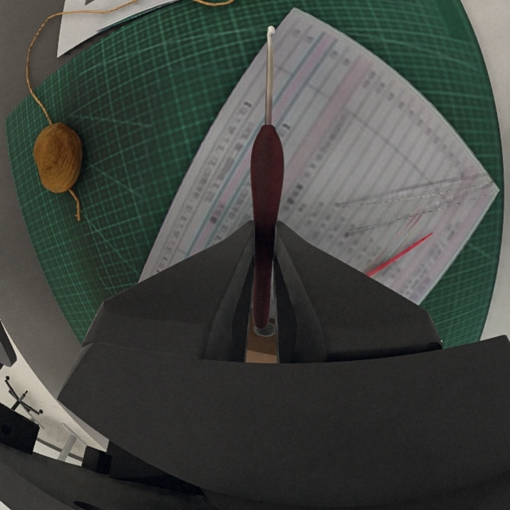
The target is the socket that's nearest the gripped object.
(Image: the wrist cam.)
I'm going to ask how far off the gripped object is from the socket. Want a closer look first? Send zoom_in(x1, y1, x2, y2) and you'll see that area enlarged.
zoom_in(220, 270, 320, 370)
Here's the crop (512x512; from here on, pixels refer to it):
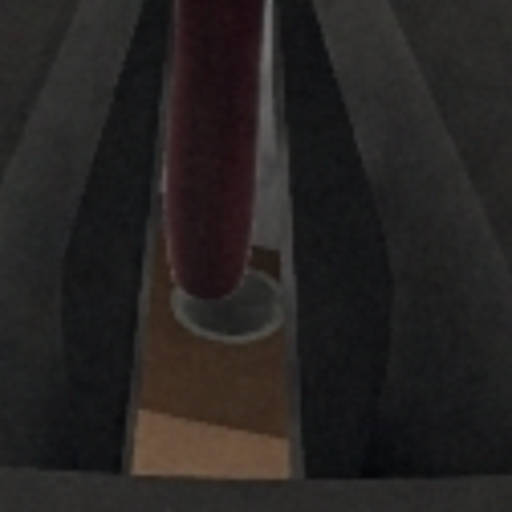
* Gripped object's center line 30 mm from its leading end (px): (217, 81)
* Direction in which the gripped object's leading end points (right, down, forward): [-0.02, 0.82, 0.57]
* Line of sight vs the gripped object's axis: 39°
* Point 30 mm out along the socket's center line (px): (242, 108)
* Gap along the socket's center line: 2.3 mm
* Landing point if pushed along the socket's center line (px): (206, 302)
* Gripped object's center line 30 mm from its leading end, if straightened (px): (215, 90)
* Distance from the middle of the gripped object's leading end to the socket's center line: 2.6 mm
